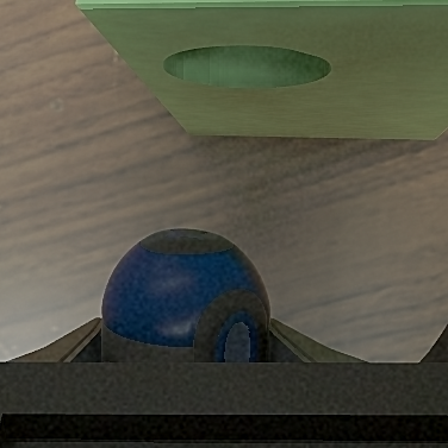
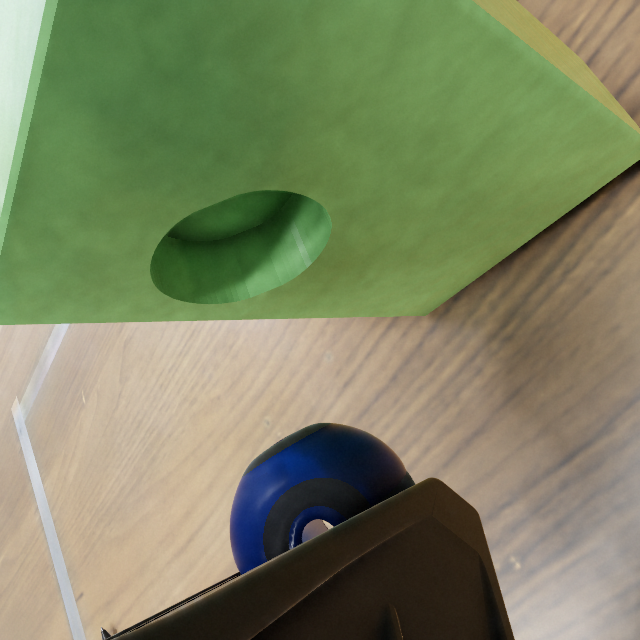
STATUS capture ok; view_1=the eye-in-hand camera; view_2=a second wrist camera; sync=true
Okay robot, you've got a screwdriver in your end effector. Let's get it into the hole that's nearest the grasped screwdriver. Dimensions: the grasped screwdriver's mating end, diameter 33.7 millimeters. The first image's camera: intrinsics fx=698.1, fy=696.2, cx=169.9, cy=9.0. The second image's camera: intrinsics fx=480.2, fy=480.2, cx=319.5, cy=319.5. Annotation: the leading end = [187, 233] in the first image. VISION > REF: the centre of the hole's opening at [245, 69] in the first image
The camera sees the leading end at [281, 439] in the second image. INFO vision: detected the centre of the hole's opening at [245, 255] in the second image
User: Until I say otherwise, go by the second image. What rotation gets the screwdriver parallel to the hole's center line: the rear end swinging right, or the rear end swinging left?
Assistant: Left
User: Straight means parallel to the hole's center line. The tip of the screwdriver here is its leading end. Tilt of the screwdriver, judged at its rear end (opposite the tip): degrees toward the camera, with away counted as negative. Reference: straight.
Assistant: -10°
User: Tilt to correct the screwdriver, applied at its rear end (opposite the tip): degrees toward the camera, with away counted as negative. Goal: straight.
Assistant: 10°
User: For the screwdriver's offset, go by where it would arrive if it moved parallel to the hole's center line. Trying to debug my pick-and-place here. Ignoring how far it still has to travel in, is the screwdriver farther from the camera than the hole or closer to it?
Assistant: Farther
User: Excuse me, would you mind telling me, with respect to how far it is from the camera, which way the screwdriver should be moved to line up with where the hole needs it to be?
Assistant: Nearer the camera
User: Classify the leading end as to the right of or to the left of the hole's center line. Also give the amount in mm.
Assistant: 5.1 mm left
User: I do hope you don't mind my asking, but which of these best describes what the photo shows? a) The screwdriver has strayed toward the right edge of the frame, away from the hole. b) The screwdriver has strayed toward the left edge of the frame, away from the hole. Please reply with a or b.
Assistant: b
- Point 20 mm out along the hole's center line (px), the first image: [244, 164]
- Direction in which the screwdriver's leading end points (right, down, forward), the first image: [0.03, -1.00, 0.09]
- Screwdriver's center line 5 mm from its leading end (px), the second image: [294, 463]
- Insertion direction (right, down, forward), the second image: [-0.35, -0.86, 0.37]
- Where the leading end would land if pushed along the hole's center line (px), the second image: [229, 288]
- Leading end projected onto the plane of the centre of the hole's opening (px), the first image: [193, 71]
